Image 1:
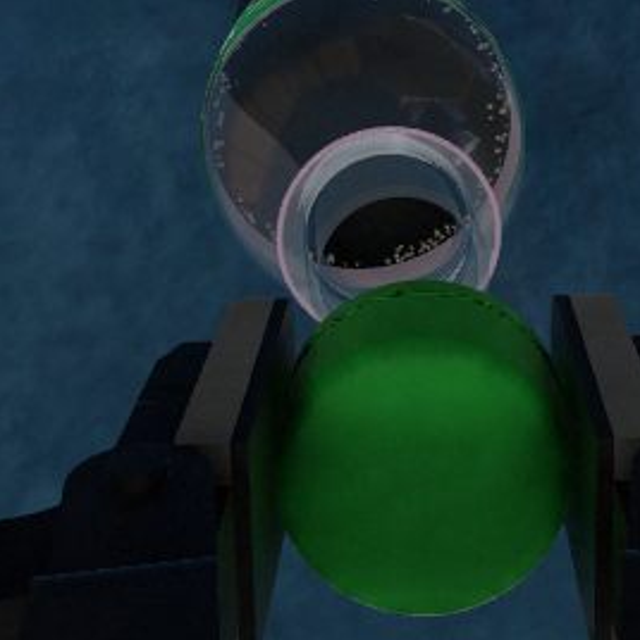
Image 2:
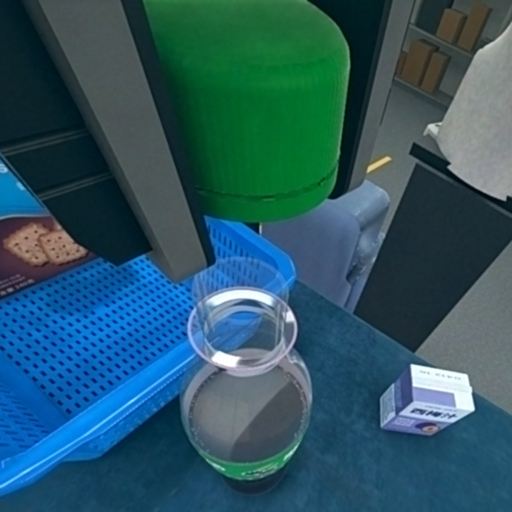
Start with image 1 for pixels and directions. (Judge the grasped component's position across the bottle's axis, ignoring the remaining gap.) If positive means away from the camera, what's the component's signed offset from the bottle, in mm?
+4 mm
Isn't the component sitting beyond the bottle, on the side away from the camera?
Yes
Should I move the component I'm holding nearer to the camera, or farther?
I should move it nearer.
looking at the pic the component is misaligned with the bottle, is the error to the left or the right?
to the left
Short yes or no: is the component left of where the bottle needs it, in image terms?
Yes
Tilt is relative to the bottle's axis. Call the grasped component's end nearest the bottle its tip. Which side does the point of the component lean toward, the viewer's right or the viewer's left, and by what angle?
The viewer's right, 6°
